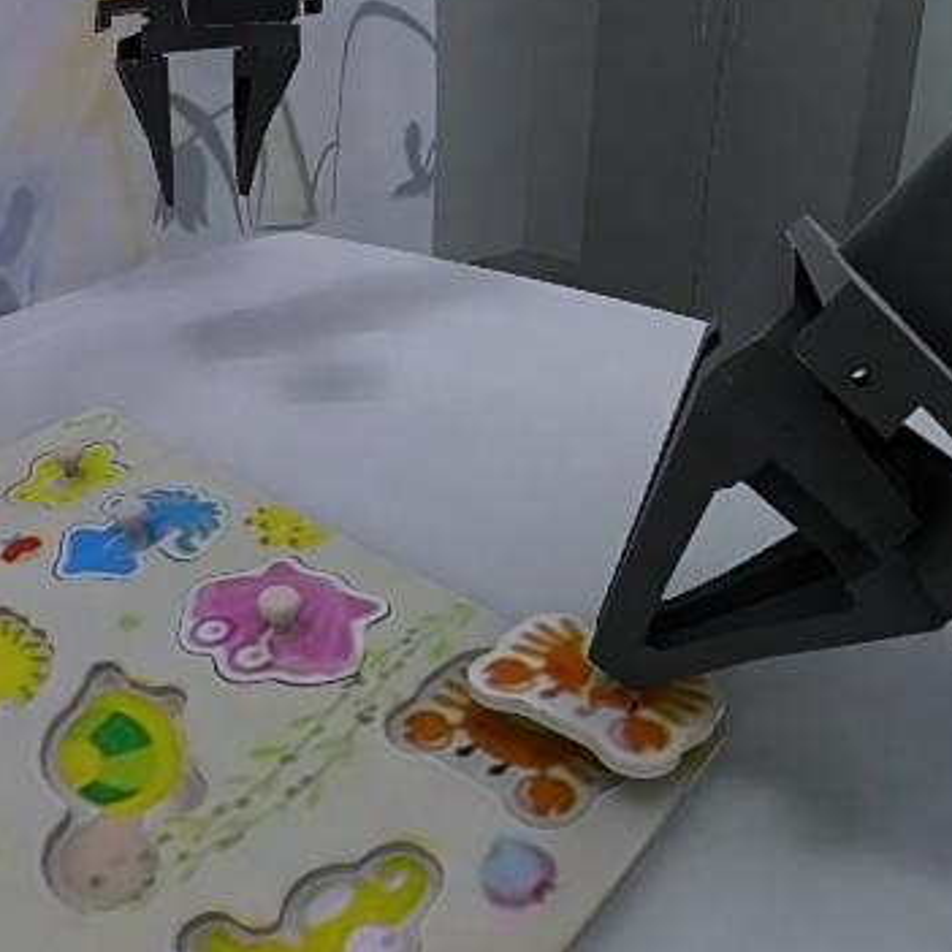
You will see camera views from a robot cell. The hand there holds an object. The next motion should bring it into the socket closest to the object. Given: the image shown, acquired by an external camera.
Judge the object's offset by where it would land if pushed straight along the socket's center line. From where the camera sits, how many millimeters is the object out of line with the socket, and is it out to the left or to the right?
19 mm, to the right
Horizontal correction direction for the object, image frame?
left
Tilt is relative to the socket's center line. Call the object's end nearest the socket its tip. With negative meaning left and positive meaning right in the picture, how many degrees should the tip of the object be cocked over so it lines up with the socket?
2°
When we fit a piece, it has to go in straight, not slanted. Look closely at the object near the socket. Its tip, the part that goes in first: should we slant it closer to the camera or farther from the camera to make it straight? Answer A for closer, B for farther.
B
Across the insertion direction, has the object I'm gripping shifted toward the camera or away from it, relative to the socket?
It has shifted away from the camera.
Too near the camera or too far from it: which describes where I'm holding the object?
Too far from it.
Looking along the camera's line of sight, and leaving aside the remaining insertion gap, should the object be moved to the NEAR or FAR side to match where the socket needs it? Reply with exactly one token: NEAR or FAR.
NEAR
